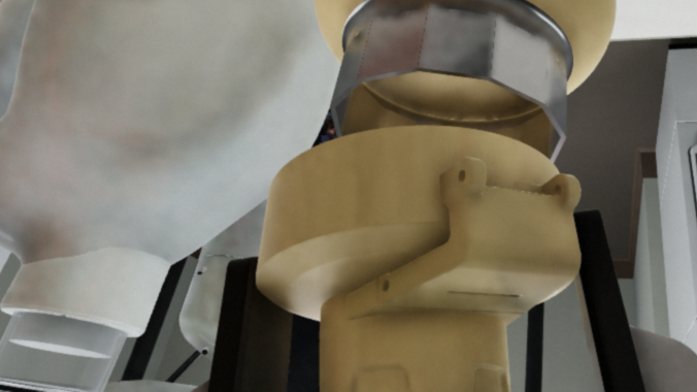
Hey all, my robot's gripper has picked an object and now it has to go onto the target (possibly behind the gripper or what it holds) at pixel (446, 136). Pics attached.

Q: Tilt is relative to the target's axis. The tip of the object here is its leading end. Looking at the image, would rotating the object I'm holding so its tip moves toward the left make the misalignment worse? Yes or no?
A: Yes
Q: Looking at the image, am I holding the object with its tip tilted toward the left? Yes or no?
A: Yes
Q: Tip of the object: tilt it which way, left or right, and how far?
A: 9.2° to the right
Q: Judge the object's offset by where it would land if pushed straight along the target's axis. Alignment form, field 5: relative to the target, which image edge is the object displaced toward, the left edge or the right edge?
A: Left edge
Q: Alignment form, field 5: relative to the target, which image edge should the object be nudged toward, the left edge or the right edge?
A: Right edge
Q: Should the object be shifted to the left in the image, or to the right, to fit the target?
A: It should be shifted to the right.
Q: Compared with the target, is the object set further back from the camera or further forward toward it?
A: Further forward
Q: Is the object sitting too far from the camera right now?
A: No
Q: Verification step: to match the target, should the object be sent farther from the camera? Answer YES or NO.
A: YES
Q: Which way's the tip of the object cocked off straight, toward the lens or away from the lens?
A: Away
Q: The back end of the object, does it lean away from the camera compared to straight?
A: No
